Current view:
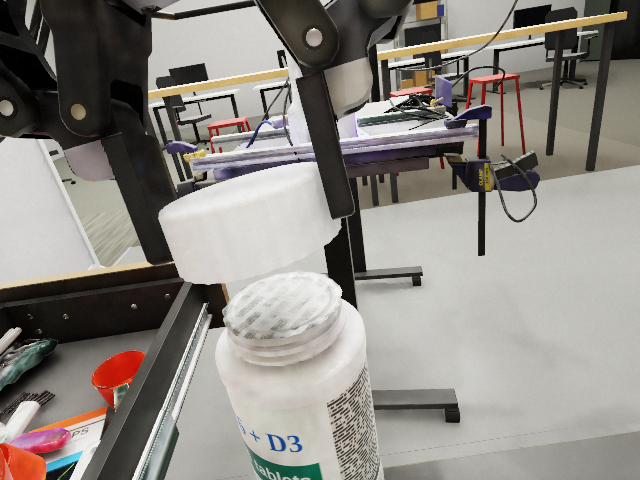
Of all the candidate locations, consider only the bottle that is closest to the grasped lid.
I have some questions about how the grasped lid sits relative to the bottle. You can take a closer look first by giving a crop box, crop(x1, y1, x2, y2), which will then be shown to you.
crop(150, 170, 390, 410)
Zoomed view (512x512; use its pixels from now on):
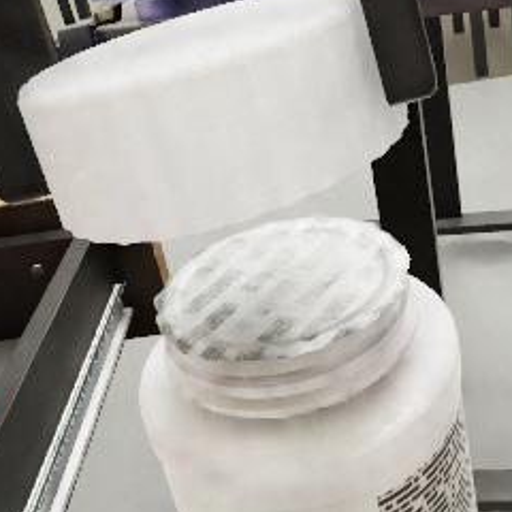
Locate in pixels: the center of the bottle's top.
x=280, y=275
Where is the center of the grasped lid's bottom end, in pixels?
x=238, y=159
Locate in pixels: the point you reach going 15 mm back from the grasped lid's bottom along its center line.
x=206, y=62
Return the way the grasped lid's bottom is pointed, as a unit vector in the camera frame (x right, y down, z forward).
[0.25, 0.92, 0.31]
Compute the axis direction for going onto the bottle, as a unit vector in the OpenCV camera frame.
[0.15, 0.90, 0.42]
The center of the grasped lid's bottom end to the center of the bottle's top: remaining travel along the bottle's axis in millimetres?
22 mm
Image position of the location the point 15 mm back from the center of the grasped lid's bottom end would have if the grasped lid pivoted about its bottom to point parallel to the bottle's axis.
x=215, y=62
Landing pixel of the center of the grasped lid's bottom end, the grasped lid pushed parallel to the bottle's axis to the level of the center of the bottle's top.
x=268, y=283
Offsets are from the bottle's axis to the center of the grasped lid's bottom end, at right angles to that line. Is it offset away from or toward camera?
Toward
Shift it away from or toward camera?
Away
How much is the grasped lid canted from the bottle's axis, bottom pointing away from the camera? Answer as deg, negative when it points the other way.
-7
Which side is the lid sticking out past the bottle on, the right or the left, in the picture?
left
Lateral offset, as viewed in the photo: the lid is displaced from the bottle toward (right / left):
Left
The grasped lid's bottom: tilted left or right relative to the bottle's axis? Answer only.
Right
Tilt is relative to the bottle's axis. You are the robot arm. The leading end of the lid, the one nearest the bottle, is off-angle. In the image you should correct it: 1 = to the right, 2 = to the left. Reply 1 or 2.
2
